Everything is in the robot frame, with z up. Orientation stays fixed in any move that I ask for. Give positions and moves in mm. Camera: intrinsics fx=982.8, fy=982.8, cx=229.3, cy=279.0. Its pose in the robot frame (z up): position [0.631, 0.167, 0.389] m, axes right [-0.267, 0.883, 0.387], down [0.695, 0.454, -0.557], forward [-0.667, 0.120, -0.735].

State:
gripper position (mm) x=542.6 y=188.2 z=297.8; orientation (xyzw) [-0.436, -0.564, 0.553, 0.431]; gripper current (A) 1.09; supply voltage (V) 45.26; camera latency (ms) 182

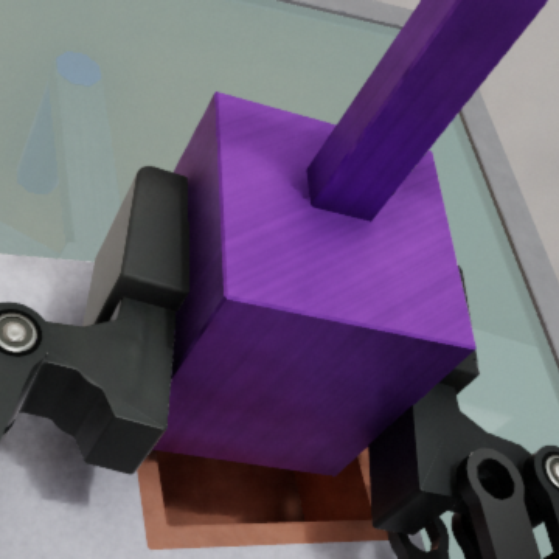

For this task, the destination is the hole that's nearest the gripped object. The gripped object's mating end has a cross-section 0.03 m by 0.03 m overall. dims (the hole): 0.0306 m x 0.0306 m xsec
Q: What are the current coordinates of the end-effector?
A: x=542.6 y=188.2 z=297.8
